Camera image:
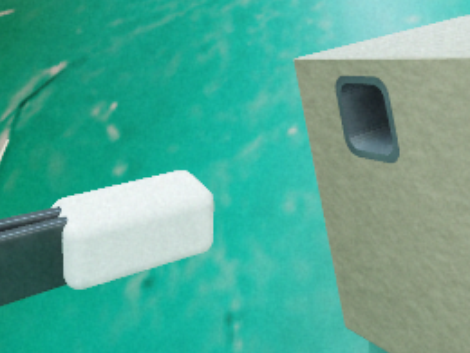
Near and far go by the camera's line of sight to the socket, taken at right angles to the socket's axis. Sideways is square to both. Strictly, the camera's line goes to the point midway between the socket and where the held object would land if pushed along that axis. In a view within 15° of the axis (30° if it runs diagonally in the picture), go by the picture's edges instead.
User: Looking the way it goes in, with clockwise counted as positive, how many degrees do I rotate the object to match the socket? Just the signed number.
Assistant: -17
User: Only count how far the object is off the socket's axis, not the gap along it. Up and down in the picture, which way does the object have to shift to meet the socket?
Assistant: Up
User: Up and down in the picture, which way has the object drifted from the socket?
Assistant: Down
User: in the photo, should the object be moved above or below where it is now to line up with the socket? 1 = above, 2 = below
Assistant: 1
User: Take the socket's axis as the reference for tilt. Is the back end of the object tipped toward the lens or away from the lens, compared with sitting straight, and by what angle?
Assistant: Toward the lens, 4°
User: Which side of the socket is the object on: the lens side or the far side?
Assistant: the lens side
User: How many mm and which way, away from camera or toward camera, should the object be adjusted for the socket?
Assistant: 2.6 mm away from the camera.
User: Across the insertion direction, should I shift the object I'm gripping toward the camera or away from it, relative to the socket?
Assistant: I should shift it away from the camera.
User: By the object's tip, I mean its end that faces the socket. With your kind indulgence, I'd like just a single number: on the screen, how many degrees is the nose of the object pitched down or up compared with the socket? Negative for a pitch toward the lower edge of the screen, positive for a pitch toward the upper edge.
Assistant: -3°
